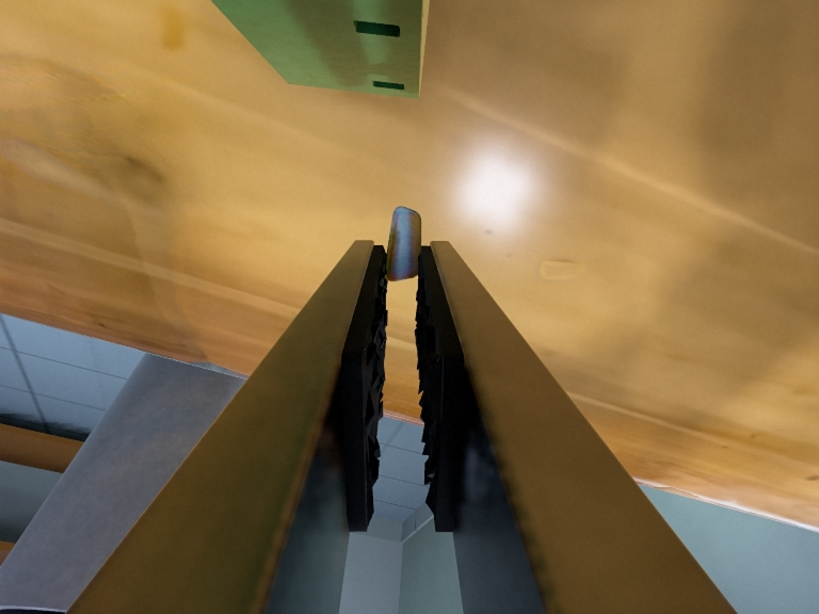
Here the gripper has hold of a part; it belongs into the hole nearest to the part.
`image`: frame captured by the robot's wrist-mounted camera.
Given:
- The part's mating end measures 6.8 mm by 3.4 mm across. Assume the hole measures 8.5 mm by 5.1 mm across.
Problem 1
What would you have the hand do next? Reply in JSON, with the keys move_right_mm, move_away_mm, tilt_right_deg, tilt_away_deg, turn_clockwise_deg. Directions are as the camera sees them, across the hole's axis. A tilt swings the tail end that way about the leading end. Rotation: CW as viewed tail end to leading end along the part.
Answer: {"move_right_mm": -9.0, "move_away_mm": 0.0, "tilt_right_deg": 0, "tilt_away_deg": 7, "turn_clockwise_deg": -8}
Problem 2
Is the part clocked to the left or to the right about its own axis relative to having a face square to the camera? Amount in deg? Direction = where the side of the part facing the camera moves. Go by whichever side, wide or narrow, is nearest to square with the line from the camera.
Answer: Right, 7 degrees
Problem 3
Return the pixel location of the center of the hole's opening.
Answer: (377, 29)
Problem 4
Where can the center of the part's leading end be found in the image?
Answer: (407, 207)
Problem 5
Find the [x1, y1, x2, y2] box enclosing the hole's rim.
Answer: [352, 20, 400, 37]
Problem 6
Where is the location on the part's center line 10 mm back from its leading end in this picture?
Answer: (402, 256)
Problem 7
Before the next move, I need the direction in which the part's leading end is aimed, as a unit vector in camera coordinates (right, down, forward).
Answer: [0.11, -0.99, -0.08]
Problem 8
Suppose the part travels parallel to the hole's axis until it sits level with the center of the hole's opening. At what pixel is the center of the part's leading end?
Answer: (425, 35)
